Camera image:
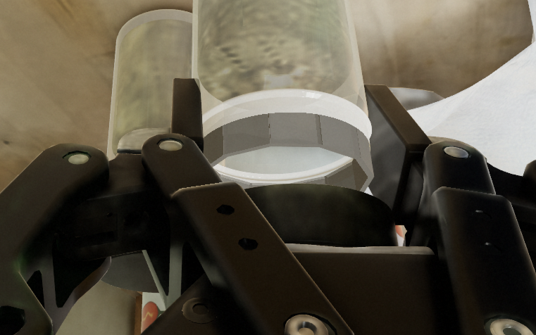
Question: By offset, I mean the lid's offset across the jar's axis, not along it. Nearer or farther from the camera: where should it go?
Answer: nearer
